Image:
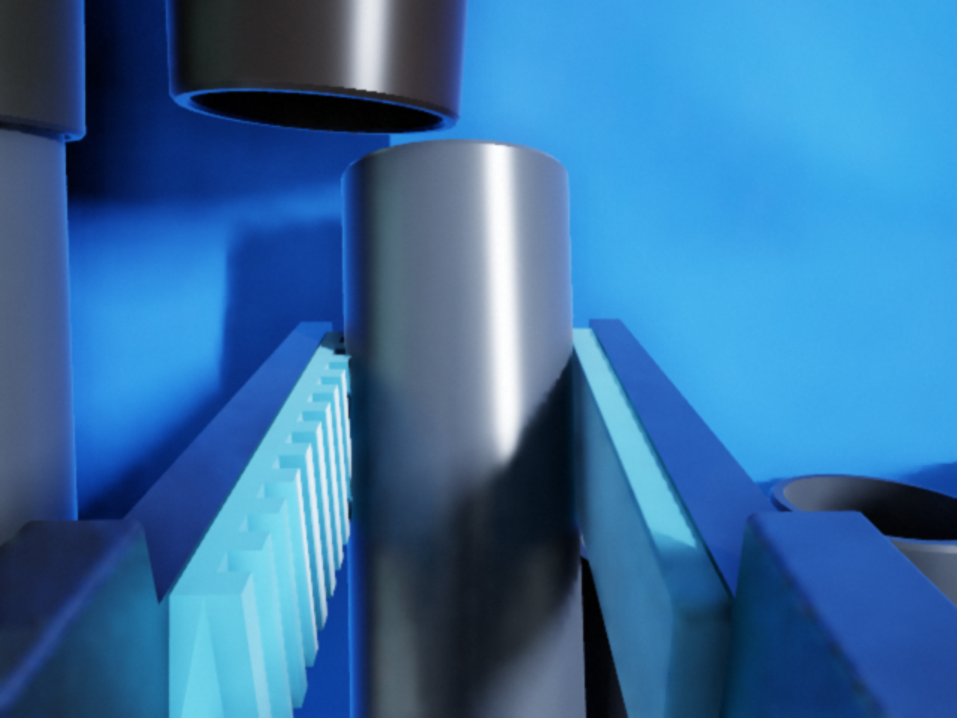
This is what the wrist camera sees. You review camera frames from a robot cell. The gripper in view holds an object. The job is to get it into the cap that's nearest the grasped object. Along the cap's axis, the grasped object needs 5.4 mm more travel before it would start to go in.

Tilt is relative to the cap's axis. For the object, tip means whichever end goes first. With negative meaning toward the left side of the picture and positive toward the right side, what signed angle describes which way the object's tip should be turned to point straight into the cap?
+3°
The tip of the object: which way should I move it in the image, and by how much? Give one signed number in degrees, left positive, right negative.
-3°
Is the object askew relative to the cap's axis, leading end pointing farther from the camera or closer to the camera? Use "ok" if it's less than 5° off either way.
Farther
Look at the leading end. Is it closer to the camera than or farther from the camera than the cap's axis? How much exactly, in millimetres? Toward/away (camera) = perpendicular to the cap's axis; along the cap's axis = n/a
Farther, 2.3 mm
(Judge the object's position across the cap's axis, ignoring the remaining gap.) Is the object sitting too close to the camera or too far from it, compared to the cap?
Too far
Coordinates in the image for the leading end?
(455, 176)
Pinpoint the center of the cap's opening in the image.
(321, 113)
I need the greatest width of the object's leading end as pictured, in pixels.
225 px
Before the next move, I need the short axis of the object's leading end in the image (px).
69 px
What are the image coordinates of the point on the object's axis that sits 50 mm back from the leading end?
(466, 632)
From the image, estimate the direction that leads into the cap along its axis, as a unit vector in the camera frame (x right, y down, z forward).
[0.05, -0.99, -0.16]
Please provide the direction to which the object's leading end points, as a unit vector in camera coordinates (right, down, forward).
[-0.03, -1.00, 0.05]
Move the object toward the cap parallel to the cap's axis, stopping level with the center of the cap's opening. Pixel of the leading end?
(457, 126)
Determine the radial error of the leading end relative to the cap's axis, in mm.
14.8 mm
